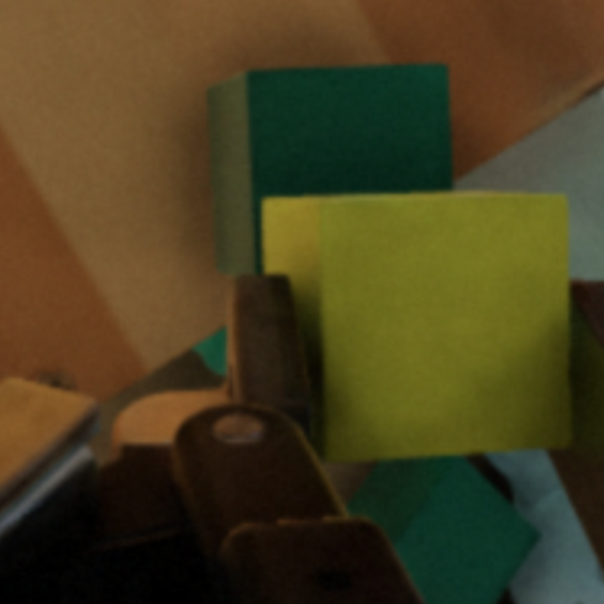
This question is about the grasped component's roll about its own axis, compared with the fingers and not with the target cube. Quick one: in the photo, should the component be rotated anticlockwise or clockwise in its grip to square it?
It should be rotated clockwise in its grip.
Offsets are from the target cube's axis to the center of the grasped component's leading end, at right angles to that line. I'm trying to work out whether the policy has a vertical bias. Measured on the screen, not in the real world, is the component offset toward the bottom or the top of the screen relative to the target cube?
Bottom
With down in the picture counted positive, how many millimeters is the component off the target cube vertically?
17.5 mm
